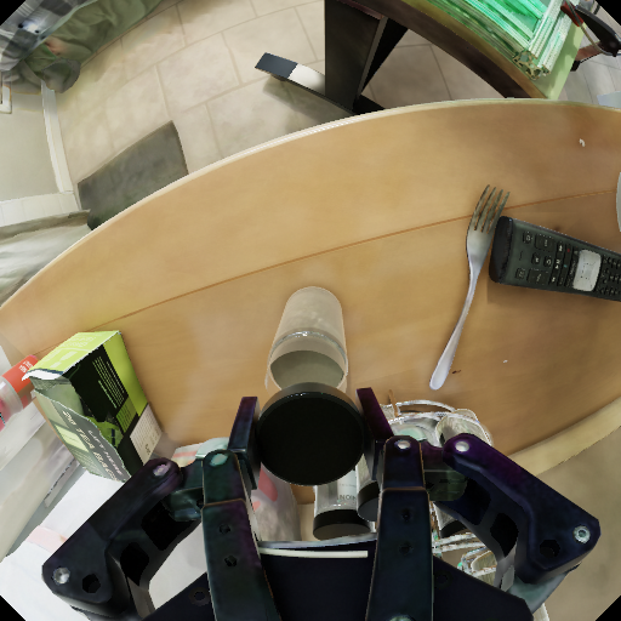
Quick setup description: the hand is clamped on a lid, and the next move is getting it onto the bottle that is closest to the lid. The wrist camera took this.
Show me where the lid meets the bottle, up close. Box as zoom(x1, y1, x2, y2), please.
zoom(220, 300, 440, 520)
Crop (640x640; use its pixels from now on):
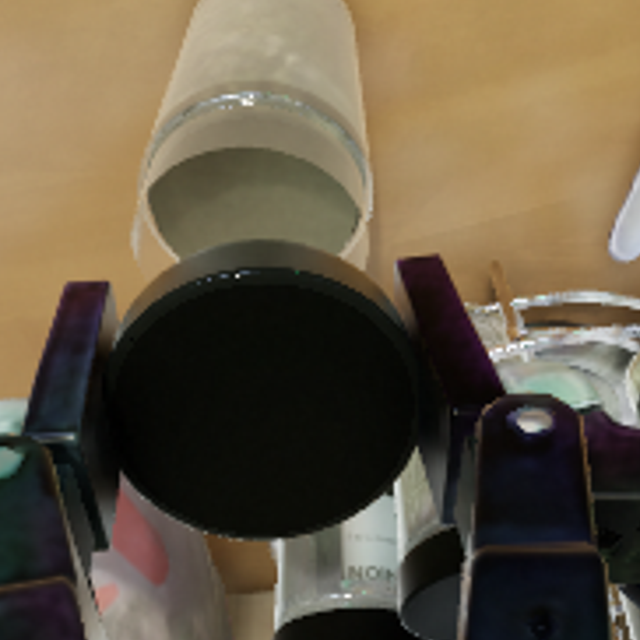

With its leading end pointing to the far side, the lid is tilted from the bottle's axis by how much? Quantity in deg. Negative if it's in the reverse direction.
18.2

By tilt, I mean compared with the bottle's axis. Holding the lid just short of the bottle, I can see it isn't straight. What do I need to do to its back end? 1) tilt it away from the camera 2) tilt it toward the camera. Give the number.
1

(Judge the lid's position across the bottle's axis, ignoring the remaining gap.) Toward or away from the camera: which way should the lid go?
Toward the camera

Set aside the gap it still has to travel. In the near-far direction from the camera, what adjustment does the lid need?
Move it nearer the camera.

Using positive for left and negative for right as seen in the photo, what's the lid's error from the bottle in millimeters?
-3.8 mm

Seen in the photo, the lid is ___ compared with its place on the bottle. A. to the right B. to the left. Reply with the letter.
A

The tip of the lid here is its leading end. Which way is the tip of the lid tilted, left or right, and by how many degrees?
Left, 2.5 degrees

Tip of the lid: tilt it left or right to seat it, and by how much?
Right by 2.5°
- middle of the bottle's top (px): (253, 208)
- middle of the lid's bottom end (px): (262, 378)
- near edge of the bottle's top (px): (260, 117)
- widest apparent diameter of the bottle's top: 206 px
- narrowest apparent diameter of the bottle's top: 168 px
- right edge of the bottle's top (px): (357, 216)
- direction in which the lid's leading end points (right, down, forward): [-0.02, -0.08, 1.00]
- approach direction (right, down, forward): [0.05, -0.38, 0.92]
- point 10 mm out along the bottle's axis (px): (249, 241)
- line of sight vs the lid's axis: 28.3°
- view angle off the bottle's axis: 34.8°
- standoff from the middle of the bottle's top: 34.8 mm
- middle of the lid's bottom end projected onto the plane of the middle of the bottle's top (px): (272, 241)
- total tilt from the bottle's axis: 18.3°
